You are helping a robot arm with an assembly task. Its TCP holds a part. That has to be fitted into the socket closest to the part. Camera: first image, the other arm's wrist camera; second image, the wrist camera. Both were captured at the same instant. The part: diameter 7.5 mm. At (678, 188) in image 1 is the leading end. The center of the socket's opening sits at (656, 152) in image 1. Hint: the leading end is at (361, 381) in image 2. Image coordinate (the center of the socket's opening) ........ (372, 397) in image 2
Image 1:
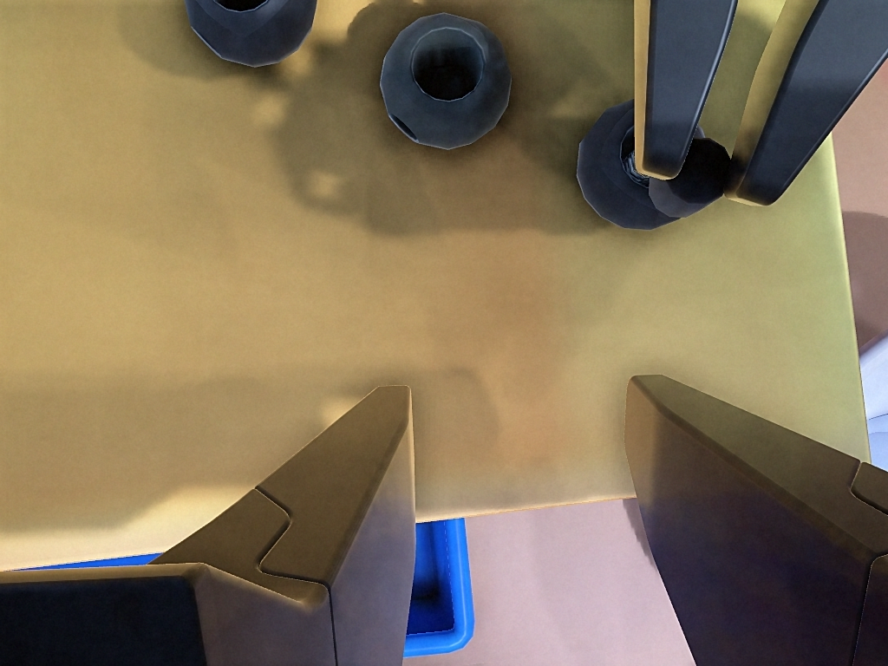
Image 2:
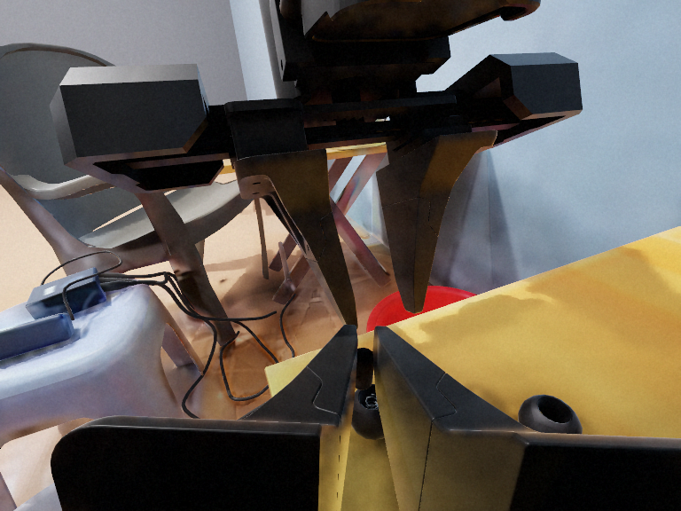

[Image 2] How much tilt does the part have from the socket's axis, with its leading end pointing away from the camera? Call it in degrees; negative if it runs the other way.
-3.4

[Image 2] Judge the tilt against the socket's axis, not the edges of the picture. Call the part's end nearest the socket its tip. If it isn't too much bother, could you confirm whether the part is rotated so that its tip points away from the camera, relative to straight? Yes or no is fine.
No

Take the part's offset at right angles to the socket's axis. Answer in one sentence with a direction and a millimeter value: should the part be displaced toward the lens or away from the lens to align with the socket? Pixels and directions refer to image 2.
It should be displaced 4.2 mm toward the lens.
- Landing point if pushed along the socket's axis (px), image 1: (672, 191)

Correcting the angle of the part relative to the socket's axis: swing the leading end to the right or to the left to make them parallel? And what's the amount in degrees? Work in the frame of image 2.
5.6° right

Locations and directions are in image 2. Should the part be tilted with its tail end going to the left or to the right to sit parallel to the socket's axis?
Left
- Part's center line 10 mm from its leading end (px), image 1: (694, 174)
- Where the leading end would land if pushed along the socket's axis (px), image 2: (361, 387)
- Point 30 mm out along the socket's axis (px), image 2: (370, 330)
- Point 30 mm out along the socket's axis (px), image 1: (740, 82)
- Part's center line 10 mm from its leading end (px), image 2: (363, 360)
